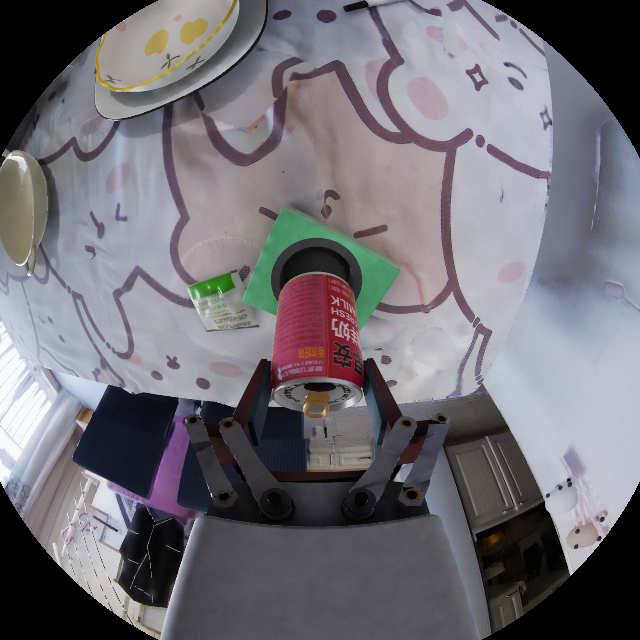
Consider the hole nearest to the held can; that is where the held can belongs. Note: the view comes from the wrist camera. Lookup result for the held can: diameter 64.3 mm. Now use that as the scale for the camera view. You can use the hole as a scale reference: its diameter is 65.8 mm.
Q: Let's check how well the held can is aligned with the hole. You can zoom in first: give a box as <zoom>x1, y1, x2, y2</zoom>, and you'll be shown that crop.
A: <zoom>170, 190, 450, 470</zoom>
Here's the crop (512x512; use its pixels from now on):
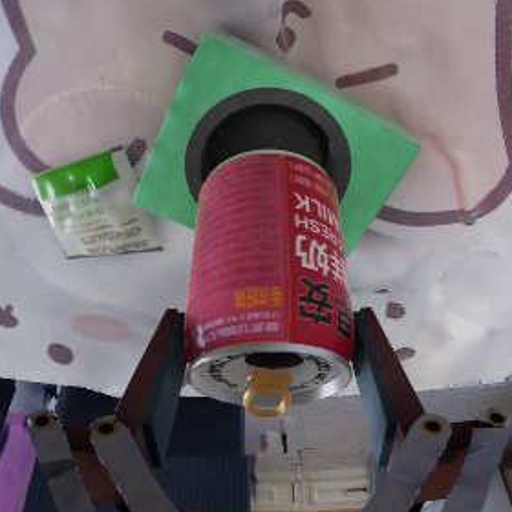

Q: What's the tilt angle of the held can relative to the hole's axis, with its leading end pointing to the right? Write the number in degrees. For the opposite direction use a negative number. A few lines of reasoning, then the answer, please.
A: Leading end at [268, 199]
50 mm back along its center line: [268, 291]
If it were straight, that would be at [268, 259]
The difference has a component of 0.4 px to the left
At about 2.59 px/mm, that's 0.4 / 2.59 = 0.2 mm
Its back end leans asin(0.2 / 50) = 0° that way
Final answer: 0

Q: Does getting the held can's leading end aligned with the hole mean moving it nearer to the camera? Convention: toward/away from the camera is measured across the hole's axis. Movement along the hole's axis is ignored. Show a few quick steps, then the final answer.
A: Leading end at [268, 199], hole at [268, 169]
Gap along the axis ≈ 12.6 mm
Pushed straight in, it lands at [268, 188]
Its miss has a component of 18.9 px further from the camera
Scale that way ≈ 1.87 px/mm
Offset = 18.9 / 1.87 = 10.1 mm
Final answer: yes

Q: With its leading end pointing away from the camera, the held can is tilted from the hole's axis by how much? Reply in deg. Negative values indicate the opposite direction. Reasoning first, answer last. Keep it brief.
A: Leading end at [268, 199]
50 mm back along its center line: [268, 291]
If it were straight, that would be at [268, 259]
The difference has a component of 36.4 px further from the camera
At about 2.09 px/mm, that's 36.4 / 2.09 = 17.4 mm
Its back end leans asin(17.4 / 50) = 20° that way, so its leading end points nearer to the camera
Final answer: -20

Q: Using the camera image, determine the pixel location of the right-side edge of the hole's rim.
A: [335, 169]

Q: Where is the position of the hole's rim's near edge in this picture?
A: [267, 103]

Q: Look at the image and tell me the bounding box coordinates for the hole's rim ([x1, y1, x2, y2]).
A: [200, 103, 335, 228]

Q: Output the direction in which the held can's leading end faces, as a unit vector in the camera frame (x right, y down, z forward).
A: [-0.01, -0.78, 0.62]

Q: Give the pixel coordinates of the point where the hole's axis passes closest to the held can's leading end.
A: [268, 180]

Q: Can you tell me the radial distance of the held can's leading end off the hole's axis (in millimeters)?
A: 10.1

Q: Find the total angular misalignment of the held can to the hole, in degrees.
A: 20
